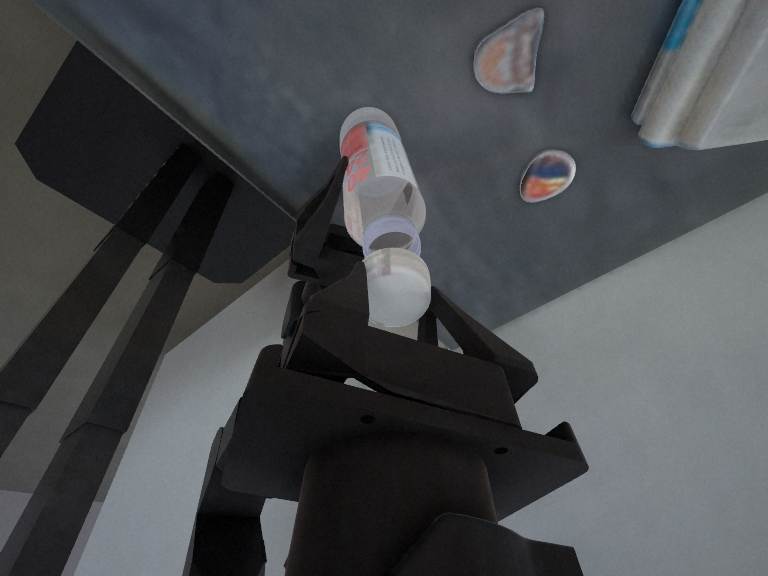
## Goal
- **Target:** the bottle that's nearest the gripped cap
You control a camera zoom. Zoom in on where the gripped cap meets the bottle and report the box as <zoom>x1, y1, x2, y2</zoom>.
<zoom>330, 220, 440, 330</zoom>
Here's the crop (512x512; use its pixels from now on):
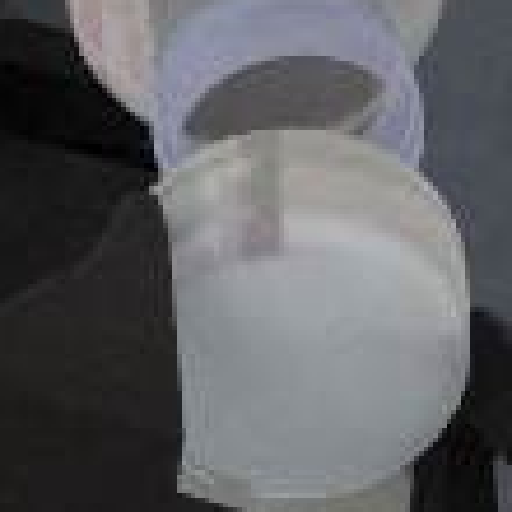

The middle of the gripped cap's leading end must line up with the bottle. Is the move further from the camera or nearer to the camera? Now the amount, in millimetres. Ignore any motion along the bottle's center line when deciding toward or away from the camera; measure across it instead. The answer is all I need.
0.7 mm further

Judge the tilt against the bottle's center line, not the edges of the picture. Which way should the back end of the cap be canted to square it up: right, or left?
It should be canted right.

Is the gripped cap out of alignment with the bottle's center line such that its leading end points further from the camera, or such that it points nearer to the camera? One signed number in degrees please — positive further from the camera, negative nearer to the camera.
9

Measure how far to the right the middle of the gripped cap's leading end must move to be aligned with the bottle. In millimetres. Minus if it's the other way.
3.2
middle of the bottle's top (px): (294, 157)
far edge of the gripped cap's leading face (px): (316, 403)
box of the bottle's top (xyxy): [162, 47, 423, 255]
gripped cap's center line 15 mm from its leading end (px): (293, 348)
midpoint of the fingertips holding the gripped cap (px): (296, 294)
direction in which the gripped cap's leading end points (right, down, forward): [0.01, -0.60, 0.80]
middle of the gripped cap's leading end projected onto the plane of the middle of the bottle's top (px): (269, 158)
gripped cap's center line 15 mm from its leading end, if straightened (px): (308, 360)
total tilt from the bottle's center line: 10 degrees
